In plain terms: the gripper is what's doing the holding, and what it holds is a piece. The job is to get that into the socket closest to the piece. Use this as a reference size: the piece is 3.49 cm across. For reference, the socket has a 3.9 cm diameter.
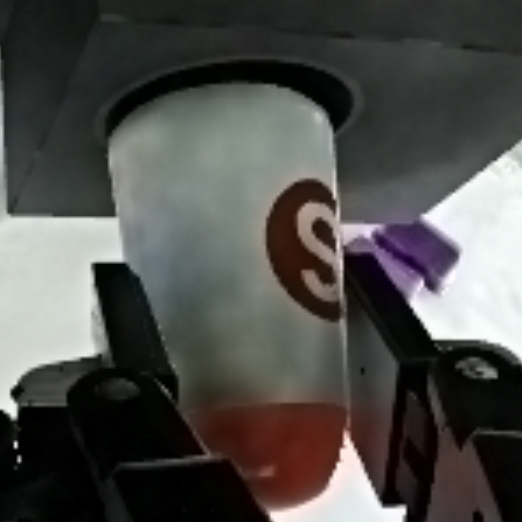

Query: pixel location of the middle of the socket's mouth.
[229, 119]

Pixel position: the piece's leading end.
[218, 124]

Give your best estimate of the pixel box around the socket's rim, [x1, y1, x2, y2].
[104, 60, 352, 167]

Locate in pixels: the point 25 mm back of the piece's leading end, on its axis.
[235, 279]

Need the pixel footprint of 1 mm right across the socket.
6.4

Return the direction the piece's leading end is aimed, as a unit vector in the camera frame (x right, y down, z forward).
[-0.04, -0.95, 0.32]

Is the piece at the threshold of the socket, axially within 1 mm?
Yes

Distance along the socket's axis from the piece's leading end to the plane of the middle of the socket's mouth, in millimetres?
0.6 mm

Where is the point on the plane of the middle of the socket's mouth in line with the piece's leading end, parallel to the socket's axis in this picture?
[217, 120]

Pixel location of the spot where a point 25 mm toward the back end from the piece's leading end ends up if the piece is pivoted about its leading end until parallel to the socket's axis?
[235, 278]

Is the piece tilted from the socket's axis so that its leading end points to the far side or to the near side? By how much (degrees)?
1° to the near side

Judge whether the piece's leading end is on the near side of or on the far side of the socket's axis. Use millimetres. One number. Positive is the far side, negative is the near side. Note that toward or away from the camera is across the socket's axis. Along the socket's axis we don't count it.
0.1

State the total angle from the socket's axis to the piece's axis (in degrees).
1
